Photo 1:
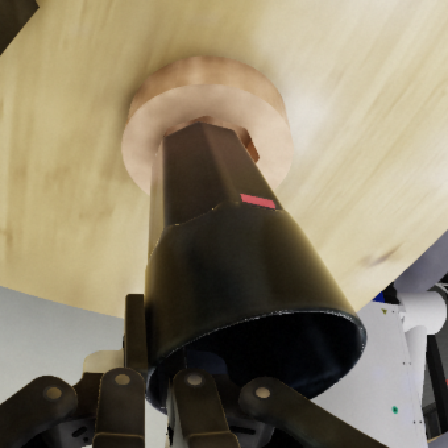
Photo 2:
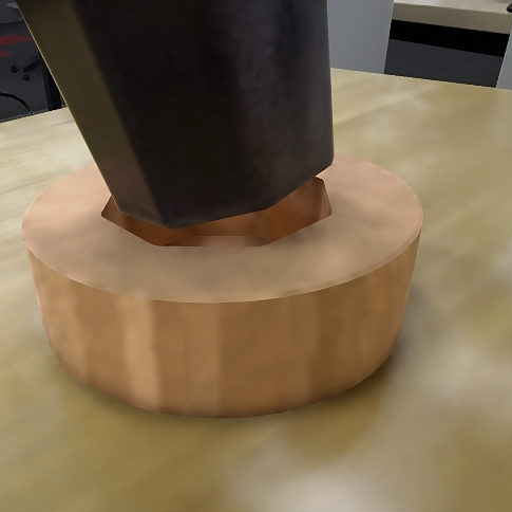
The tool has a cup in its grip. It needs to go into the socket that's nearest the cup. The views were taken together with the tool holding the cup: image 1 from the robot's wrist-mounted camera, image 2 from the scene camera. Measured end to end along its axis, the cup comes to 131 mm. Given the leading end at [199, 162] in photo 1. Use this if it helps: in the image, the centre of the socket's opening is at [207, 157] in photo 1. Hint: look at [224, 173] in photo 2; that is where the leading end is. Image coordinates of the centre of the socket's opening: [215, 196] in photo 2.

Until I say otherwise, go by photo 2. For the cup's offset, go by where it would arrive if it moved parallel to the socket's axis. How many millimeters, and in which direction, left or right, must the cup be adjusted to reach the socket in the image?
2.1 mm, left
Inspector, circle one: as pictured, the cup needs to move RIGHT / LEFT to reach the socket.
Left
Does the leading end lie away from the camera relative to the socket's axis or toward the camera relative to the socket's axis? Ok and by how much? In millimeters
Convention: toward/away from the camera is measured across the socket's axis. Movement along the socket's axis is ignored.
toward, 4.8 mm
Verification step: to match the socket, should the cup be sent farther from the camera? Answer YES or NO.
YES
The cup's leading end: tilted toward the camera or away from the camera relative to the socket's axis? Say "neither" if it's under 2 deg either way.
away
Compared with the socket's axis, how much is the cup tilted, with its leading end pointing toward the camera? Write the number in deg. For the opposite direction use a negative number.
-2.9
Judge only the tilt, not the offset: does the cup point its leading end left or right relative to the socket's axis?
right
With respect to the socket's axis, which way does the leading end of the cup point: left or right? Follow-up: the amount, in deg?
right, 13.4 deg
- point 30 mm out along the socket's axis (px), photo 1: [206, 196]
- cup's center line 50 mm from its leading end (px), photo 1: [216, 222]
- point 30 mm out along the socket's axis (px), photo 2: [213, 71]
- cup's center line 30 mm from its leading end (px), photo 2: [189, 43]
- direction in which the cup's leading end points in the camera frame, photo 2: [0.29, 0.78, 0.55]
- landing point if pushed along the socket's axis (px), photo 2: [224, 203]
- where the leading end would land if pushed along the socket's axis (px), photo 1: [200, 153]
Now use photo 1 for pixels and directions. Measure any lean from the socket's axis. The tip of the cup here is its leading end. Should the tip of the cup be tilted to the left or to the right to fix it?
The tip should be tilted to the right.
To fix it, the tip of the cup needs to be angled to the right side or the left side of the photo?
It needs to be angled to the right side.
